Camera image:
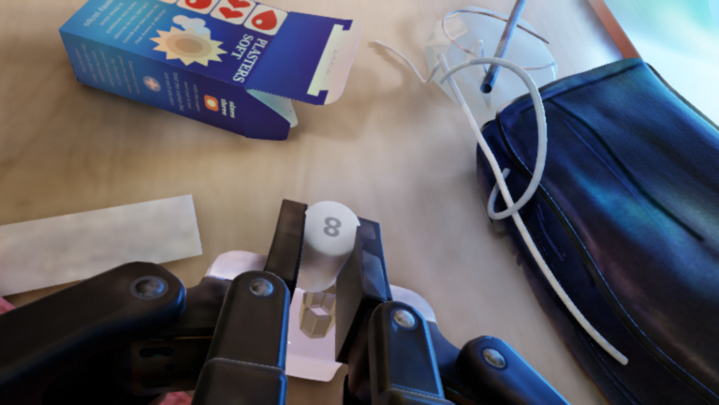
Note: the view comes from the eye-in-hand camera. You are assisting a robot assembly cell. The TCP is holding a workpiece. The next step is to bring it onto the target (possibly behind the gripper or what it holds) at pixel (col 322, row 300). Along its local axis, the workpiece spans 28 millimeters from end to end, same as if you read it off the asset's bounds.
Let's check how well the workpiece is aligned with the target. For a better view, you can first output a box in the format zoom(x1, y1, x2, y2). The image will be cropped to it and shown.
zoom(240, 200, 390, 350)
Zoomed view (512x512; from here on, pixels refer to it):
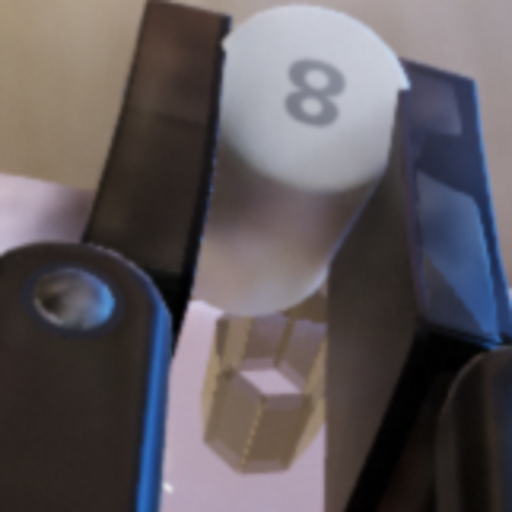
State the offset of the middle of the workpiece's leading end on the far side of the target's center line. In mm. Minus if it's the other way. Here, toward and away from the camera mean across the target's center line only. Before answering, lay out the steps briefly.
Leading end at [247, 227], target at [282, 342]
Gap along the axis ≈ 6.1 mm
Pushed straight on, it lands at [242, 251]
Its miss has a component of 78.5 px to the far side
Scale that way ≈ 9.76 px/mm
Offset = 78.5 / 9.76 = 8.0 mm
So: 8.0
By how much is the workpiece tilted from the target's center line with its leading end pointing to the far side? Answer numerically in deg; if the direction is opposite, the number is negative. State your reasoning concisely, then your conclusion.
Leading end at [247, 227]
20 mm back along its center line: [293, 134]
If it were straight, that would be at [266, 134]
The difference has a component of 7.2 px to the far side
At about 10.59 px/mm, that's 7.2 / 10.59 = 0.7 mm
Its back end leans asin(0.7 / 20) = 2° that way, so its leading end points to the near side
So: -2
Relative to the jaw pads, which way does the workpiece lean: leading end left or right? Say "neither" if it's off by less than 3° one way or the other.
neither
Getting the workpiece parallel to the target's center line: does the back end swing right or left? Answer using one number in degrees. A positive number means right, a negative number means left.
-6
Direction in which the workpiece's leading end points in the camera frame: [-0.29, 0.52, 0.81]
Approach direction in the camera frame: [-0.18, 0.52, 0.84]
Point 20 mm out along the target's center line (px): [307, 265]
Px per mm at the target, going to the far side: 10.1
